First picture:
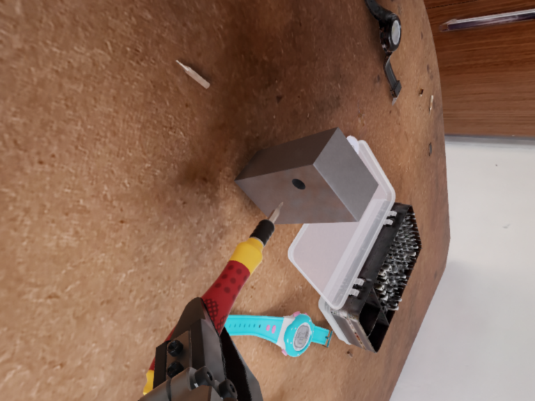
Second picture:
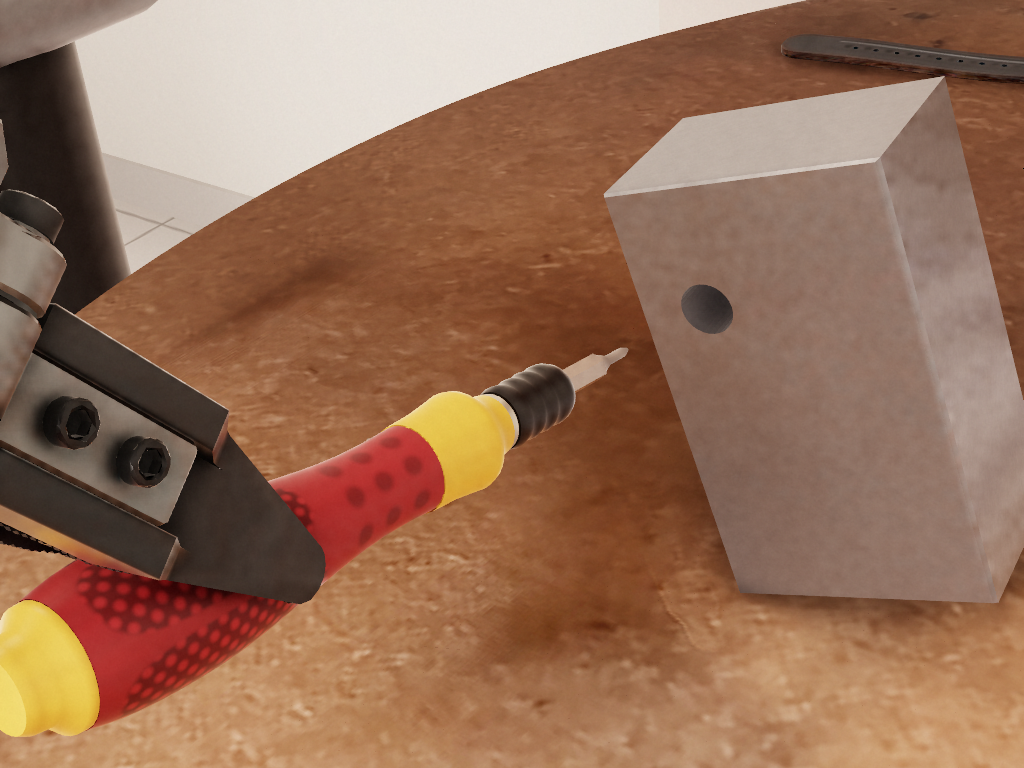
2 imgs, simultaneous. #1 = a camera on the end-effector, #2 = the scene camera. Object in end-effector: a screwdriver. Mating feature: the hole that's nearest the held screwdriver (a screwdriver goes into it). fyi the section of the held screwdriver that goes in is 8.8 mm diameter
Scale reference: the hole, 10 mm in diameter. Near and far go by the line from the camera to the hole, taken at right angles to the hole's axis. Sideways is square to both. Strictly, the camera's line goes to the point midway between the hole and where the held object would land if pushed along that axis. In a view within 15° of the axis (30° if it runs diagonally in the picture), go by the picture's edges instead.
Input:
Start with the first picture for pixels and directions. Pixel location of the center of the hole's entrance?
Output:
(298, 184)

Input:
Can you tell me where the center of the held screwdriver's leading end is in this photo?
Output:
(282, 202)

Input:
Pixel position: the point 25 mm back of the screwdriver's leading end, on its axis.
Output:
(264, 230)

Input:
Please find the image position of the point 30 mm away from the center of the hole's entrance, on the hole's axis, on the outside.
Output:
(275, 218)

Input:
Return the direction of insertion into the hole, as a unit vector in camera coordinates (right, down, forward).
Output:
[0.52, -0.73, 0.46]

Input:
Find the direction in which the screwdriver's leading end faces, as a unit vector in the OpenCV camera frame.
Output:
[0.44, -0.63, 0.64]

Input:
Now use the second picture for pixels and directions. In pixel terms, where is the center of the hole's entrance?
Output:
(706, 309)

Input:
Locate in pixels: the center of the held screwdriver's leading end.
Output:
(627, 349)

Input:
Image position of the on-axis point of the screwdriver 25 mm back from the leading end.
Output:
(536, 399)

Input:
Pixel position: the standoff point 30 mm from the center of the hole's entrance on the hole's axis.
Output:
(632, 397)

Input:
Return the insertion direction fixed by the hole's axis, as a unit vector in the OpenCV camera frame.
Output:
[0.49, -0.51, 0.70]

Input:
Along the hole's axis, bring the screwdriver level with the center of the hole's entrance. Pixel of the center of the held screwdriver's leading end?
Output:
(678, 291)

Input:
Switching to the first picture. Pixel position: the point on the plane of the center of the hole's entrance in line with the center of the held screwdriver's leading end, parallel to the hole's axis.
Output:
(298, 178)

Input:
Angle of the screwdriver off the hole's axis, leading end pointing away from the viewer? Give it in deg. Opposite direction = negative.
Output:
13

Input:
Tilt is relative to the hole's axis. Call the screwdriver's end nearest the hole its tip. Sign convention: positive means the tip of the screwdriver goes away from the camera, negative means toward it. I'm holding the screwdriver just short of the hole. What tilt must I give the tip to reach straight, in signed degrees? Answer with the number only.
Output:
-13

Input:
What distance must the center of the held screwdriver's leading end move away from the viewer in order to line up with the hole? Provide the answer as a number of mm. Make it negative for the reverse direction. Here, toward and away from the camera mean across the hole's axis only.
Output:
5.7

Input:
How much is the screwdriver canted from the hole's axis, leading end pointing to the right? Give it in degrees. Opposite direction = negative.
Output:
-1

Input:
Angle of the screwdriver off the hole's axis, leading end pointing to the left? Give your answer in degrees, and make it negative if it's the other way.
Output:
1

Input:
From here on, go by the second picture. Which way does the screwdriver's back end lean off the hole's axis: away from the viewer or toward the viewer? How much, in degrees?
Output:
3° toward

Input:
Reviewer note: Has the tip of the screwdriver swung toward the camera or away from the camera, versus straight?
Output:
The tip has swung 3° away from the camera.
